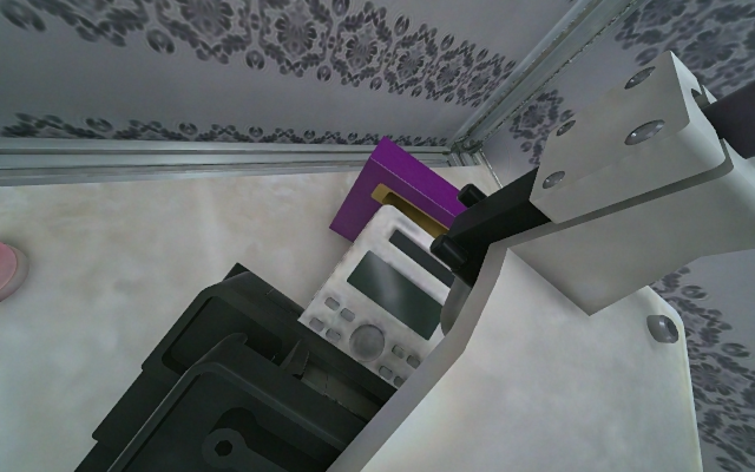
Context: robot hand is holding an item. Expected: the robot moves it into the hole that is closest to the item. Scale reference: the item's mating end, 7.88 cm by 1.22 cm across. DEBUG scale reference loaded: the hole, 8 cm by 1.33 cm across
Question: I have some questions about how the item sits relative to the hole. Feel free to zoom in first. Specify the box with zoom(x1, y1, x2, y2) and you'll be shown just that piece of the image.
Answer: zoom(210, 100, 540, 430)
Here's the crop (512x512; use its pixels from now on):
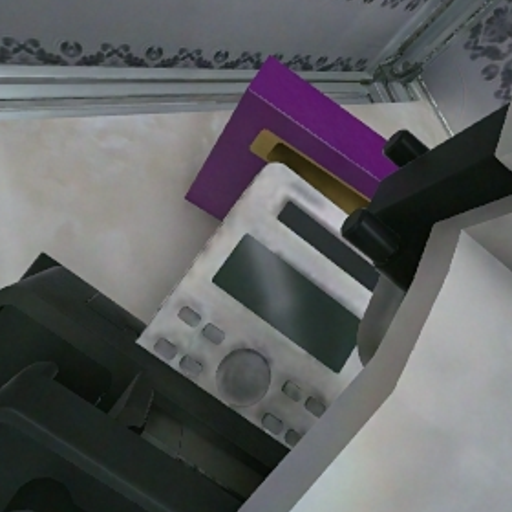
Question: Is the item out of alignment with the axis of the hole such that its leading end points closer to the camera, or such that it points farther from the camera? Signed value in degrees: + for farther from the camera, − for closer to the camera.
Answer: -18
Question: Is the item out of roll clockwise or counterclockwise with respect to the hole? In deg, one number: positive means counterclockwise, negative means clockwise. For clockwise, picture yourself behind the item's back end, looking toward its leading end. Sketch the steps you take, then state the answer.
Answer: Across its leading end, its midline runs from (275, 162) to (410, 269)
Matched to the hole, that would run from (276, 161) to (408, 269)
So it's rolled about 2° counterclockwise
Answer: 2
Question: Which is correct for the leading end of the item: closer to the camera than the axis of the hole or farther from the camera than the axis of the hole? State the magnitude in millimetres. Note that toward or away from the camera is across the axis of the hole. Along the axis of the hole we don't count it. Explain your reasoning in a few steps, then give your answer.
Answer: Leading end at (344, 217), hole at (349, 201)
Gap along the axis ≈ 8.4 mm
Pushed straight in, it lands at (349, 202)
Its miss has a component of 0.5 px farther from the camera
Scale that way ≈ 1.5 px/mm
Offset = 0.5 / 1.5 = 0.3 mm
Answer: 0.3 mm farther
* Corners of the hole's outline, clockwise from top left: (279, 140), (432, 244), (409, 253), (264, 157)
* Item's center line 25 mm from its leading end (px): (311, 266)
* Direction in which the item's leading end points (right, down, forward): [0.58, -0.79, 0.20]
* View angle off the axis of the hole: 50°
